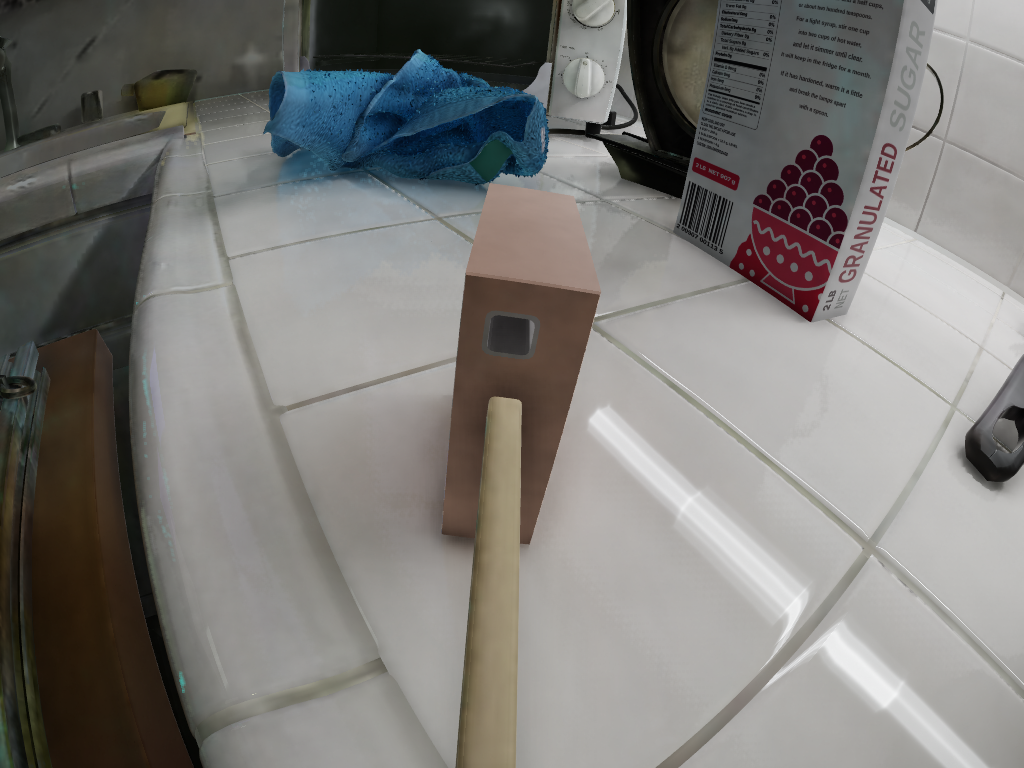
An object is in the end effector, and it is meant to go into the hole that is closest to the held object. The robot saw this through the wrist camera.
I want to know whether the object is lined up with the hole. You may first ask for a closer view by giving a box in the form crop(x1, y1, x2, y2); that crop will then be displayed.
crop(330, 260, 710, 640)
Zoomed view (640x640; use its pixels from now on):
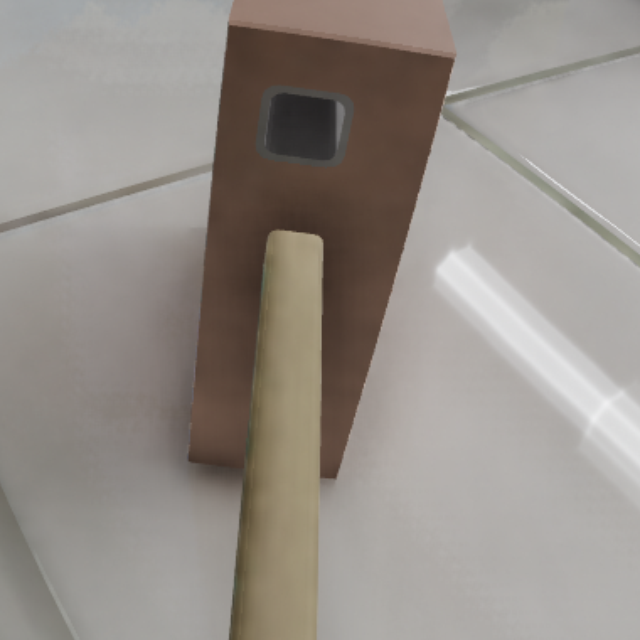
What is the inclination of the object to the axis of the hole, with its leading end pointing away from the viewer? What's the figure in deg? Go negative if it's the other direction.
-1
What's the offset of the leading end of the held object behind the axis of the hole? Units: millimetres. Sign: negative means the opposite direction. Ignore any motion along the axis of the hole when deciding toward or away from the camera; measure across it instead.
3
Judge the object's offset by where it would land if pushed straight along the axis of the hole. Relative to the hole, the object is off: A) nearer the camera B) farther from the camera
B
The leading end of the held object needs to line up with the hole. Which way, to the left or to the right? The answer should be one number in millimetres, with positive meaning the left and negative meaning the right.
0
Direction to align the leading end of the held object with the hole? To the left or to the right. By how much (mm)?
0 mm
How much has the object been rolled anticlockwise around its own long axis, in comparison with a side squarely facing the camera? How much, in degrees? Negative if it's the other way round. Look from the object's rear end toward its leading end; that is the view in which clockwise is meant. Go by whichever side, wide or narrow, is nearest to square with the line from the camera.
-6
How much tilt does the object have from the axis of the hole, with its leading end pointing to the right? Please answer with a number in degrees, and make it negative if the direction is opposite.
0
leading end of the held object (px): (293, 252)
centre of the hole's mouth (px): (304, 127)
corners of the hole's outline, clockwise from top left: (271, 91), (347, 101), (335, 162), (262, 152)
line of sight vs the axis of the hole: 32°
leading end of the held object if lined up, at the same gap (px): (298, 219)
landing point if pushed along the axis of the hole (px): (299, 157)
